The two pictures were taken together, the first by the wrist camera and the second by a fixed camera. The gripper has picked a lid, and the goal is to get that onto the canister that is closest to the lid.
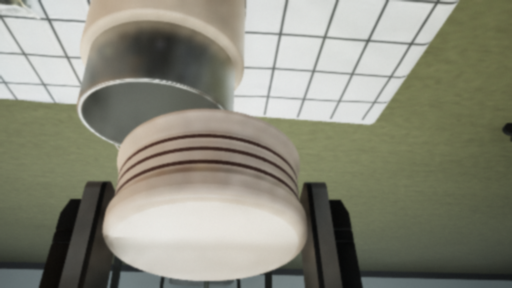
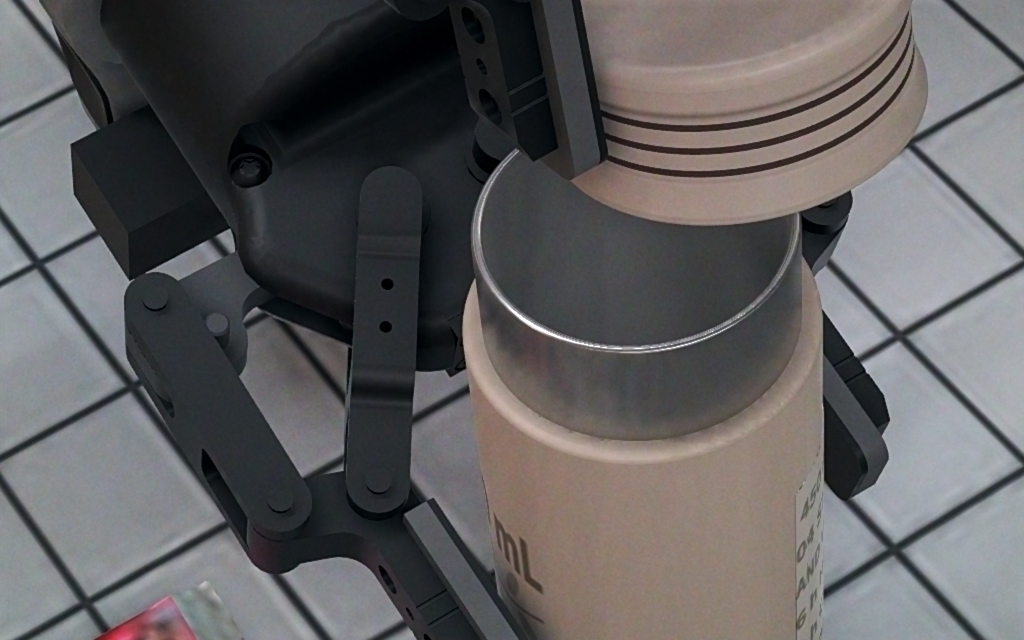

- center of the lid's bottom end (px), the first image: (210, 168)
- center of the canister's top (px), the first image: (157, 123)
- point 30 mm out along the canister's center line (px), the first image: (147, 199)
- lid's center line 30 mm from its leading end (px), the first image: (207, 245)
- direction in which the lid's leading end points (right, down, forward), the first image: [-0.03, -0.79, 0.61]
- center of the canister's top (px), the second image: (635, 223)
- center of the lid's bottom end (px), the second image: (736, 106)
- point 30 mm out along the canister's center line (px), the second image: (627, 103)
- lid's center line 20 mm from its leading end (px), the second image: (721, 9)
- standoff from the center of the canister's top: 16.8 mm
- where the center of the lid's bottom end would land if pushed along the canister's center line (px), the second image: (738, 173)
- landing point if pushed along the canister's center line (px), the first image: (213, 127)
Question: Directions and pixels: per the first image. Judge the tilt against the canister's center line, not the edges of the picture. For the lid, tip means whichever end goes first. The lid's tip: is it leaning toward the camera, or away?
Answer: away
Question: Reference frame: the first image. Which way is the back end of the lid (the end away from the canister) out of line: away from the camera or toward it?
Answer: Toward it
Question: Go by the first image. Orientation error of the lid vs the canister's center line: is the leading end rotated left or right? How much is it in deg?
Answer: 0°
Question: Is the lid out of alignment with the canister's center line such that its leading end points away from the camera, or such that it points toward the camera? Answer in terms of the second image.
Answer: toward
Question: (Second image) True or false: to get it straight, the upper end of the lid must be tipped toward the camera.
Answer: True
